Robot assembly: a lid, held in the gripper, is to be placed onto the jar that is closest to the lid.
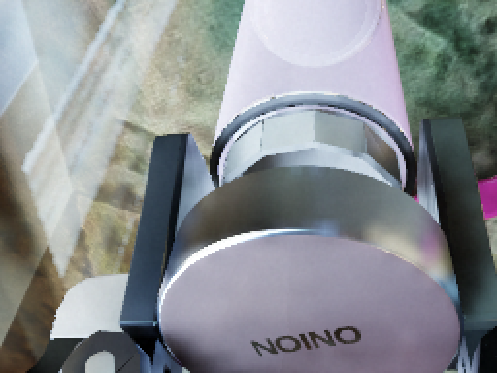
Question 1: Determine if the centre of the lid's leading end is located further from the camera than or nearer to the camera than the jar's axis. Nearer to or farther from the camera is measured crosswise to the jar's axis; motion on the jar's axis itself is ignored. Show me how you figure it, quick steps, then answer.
Leading end at (309, 270), jar at (310, 215)
Gap along the axis ≈ 20.7 mm
Pushed straight on, it lands at (311, 180)
Its miss has a component of 34.5 px nearer to the camera
Scale that way ≈ 3.69 px/mm
Offset = 34.5 / 3.69 = 9.3 mm
So: nearer
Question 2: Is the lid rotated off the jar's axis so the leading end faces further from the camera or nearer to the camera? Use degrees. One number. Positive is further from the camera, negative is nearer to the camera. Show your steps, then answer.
If it were straight, the lid would be seen about 52° from end-on
It's seen about 50° from end-on
Its rear end leans 52 - 50 = 2° nearer to the camera, so its leading end points further from the camera
So: 2
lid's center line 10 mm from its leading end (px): (307, 323)
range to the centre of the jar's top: 11.3 cm
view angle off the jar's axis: 47 deg
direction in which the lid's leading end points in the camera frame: [0.08, -0.64, 0.77]
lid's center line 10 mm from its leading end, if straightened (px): (308, 325)
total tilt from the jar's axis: 3 deg
